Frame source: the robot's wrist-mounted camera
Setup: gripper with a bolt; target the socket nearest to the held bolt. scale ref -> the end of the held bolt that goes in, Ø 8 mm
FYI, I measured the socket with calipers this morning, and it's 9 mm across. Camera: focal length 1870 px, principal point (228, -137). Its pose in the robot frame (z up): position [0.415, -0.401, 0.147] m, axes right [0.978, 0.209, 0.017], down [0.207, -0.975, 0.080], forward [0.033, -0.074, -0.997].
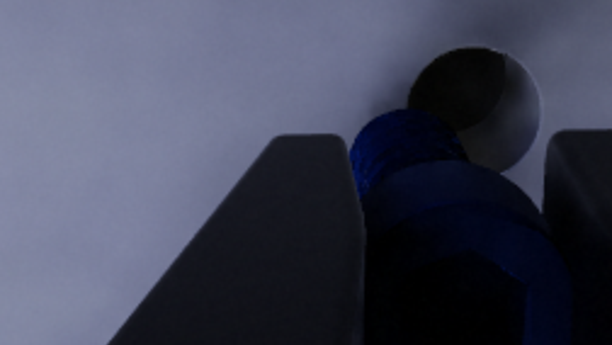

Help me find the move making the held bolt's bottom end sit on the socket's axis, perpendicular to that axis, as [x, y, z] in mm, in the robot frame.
[4.0, 4.3, 0.0]
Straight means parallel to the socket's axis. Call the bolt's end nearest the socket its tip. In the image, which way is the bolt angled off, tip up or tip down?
Tip up
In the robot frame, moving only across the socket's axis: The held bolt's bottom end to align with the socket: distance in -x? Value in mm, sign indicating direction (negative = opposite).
-4.0
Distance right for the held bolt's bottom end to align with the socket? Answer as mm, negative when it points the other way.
4.8
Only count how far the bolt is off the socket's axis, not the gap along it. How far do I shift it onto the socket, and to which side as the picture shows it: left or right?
4.8 mm to the right
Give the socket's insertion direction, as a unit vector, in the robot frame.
[0.00, 0.00, -1.00]
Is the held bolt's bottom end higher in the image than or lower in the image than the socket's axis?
Lower
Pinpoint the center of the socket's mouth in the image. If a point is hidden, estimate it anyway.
(474, 113)
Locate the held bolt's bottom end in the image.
(404, 164)
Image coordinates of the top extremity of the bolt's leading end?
(405, 105)
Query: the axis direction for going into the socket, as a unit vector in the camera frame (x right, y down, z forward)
[-0.02, -0.08, 1.00]
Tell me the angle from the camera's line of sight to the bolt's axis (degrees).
17°
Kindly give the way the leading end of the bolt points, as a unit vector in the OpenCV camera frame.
[-0.01, -0.12, 0.99]
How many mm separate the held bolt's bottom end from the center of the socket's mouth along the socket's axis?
Unclear when looking along the axis: probably 0 to 8 mm. A side view would help.
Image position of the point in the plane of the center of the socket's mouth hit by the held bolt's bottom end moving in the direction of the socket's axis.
(403, 161)
